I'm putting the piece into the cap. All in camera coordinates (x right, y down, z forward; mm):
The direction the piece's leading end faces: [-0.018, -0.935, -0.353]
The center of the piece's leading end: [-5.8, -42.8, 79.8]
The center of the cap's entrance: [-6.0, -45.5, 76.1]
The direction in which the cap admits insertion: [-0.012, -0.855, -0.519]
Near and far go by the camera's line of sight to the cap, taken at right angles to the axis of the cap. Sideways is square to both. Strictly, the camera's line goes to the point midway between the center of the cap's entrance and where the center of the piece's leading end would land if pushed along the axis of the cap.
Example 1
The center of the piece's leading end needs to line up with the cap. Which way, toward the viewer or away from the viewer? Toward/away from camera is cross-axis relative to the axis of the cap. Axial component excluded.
toward
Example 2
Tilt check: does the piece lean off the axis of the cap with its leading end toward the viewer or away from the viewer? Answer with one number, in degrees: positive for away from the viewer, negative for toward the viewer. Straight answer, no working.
11
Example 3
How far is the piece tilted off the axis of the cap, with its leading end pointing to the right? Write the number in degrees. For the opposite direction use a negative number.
0
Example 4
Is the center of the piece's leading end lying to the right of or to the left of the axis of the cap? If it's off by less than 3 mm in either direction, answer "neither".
neither
